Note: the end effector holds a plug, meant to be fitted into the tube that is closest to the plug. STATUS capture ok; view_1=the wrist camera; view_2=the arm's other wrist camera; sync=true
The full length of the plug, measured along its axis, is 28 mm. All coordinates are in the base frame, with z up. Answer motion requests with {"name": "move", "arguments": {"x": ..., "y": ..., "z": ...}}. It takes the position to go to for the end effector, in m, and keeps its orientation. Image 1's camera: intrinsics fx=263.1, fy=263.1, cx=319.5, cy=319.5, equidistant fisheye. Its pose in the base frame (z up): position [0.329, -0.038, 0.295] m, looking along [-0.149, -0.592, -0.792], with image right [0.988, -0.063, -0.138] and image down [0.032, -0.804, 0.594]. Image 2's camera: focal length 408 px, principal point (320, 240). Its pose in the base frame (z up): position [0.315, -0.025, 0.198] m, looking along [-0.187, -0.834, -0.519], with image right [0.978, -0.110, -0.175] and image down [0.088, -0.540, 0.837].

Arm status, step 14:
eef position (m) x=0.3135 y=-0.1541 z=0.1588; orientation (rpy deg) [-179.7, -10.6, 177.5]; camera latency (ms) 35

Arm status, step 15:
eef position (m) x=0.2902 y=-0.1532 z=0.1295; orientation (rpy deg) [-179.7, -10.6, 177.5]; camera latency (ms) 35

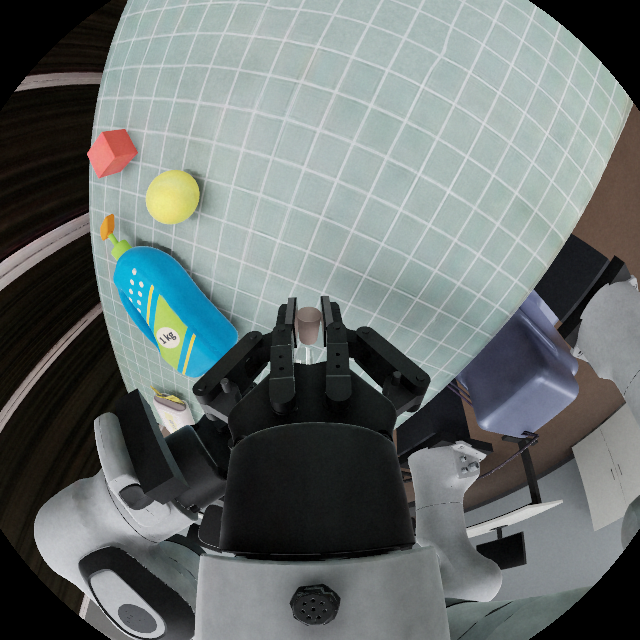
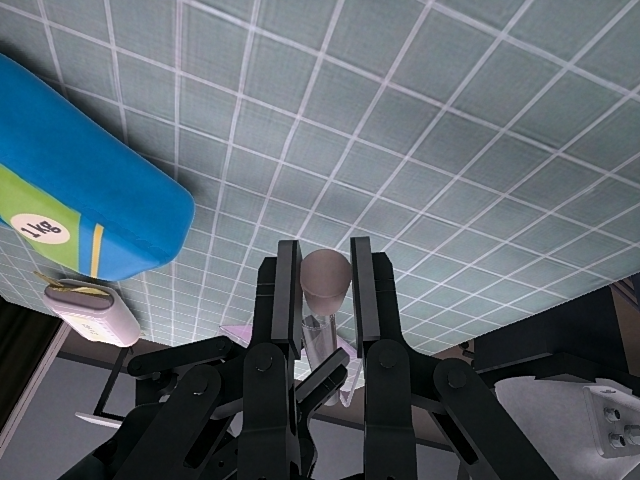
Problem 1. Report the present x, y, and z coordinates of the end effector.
x=0.2902 y=-0.1532 z=0.1295
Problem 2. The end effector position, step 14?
x=0.3135 y=-0.1541 z=0.1588
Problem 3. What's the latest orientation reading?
[-179.7, -10.6, 177.5]
